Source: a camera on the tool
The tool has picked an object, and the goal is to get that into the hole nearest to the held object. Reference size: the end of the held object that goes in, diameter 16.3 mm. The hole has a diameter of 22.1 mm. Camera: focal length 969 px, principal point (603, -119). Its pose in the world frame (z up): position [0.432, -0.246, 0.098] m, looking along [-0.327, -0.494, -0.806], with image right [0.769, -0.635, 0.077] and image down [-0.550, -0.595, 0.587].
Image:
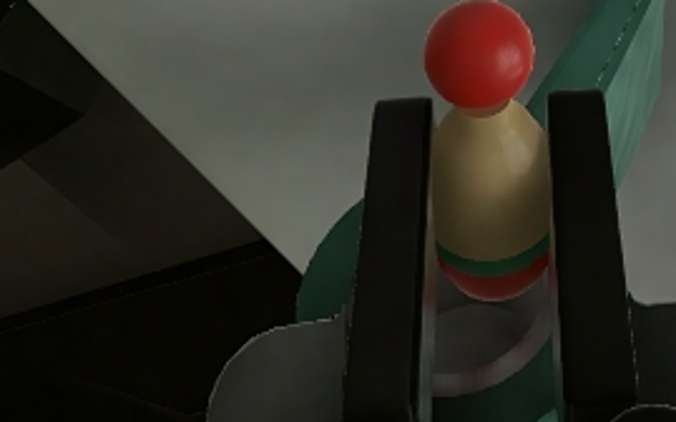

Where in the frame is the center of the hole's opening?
(456, 287)

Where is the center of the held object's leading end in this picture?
(497, 258)

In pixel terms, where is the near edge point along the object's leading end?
(504, 305)

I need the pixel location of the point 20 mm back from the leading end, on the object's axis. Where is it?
(487, 151)

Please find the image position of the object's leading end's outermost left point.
(445, 268)

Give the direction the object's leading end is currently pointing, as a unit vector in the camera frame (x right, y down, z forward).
[0.00, 0.83, 0.56]

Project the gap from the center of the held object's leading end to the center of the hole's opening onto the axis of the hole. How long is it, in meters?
0.0048 m

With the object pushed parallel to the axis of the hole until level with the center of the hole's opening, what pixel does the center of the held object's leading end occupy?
(500, 280)

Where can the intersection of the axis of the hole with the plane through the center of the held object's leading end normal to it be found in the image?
(453, 265)

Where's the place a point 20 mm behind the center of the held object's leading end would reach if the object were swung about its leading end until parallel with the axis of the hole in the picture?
(487, 156)

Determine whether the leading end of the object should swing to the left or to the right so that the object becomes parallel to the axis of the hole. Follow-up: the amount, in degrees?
0.3° right

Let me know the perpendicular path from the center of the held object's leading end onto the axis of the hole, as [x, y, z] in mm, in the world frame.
[-4.2, 3.5, 0.5]

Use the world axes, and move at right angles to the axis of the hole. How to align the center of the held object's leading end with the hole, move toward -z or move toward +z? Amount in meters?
0.0005 m +z

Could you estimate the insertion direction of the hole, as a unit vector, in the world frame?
[-0.64, -0.77, 0.00]

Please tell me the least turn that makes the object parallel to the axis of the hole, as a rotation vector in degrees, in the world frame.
[2, -1, 0]

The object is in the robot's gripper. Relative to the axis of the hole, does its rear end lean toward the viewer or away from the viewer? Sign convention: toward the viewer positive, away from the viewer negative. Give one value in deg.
-2.1

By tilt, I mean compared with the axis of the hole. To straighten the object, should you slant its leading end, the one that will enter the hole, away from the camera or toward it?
away

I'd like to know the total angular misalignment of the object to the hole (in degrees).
2.2
